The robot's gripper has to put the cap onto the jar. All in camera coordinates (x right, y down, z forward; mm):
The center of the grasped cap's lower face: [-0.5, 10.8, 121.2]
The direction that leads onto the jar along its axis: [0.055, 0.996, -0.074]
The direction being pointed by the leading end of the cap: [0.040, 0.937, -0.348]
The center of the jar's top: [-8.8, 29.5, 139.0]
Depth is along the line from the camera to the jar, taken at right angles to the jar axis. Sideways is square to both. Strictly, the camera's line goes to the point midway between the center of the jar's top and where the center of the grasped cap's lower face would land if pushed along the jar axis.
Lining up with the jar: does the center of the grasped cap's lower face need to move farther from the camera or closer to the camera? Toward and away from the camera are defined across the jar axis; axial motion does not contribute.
Farther
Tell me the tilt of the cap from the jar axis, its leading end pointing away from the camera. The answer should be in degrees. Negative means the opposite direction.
-16.1
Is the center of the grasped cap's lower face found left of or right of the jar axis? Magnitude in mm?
Right, 8.5 mm
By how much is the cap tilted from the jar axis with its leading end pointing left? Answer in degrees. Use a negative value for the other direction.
1.4
